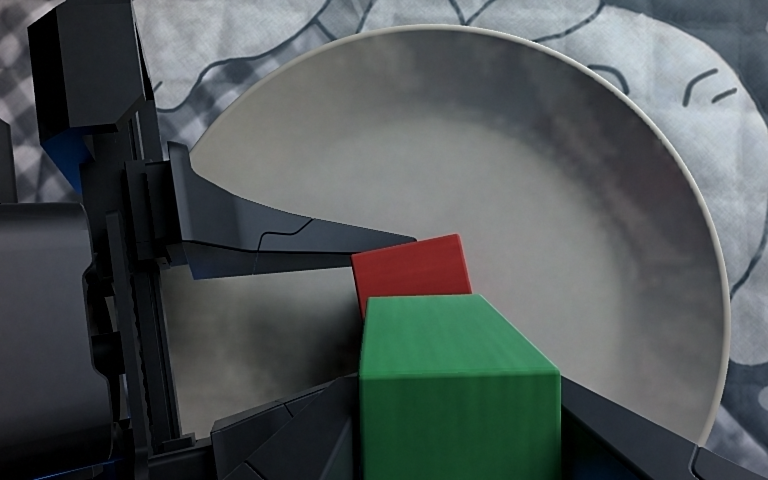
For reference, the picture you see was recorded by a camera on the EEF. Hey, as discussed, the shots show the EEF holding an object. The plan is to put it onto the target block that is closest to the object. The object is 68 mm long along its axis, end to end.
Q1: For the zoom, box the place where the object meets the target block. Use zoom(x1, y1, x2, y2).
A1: zoom(200, 70, 610, 480)
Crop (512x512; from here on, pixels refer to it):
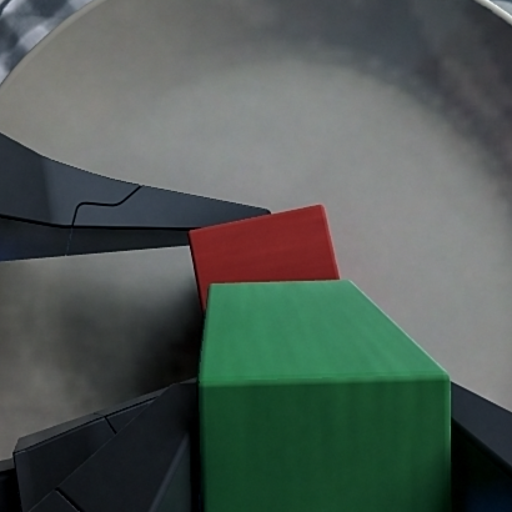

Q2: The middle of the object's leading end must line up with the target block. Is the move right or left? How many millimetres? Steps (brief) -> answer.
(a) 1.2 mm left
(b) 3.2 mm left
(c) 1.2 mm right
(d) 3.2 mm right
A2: Leading end at [281, 353], target block at [268, 285]
Gap along the axis ≈ 22.4 mm
Pushed straight on, it lands at [283, 350]
Its miss has a component of 14.5 px right
Scale that way ≈ 4.5 px/mm
Offset = 14.5 / 4.5 = 3.2 mm
Answer: b

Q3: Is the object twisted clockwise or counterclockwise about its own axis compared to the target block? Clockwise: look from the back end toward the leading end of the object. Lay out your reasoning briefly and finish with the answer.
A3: Across its leading end, its midline runs from [209, 355] to [353, 351]
Matched to the target block, that would run from [211, 367] to [351, 338]
So it's rolled about 10° clockwise
Answer: Clockwise

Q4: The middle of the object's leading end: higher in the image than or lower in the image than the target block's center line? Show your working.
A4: Leading end at [281, 353], target block at [268, 285]
Gap along the axis ≈ 22.4 mm
Pushed straight on, it lands at [283, 350]
Its miss has a component of 64.8 px down in the image
Scale that way ≈ 4.53 px/mm
Offset = 64.8 / 4.53 = 14.3 mm
Answer: Lower

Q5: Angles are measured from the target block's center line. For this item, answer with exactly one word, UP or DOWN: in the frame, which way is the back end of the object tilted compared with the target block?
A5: DOWN

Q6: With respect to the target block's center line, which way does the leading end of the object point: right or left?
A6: Left

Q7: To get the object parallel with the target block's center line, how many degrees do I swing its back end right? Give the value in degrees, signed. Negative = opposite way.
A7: -5
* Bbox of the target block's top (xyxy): [185, 201, 354, 371]
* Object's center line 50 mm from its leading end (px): [309, 445]
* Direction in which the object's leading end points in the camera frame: [-0.01, -0.07, 1.00]
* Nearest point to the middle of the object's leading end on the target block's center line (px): [264, 279]
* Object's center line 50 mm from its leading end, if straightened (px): [273, 362]
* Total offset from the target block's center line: 14.7 mm
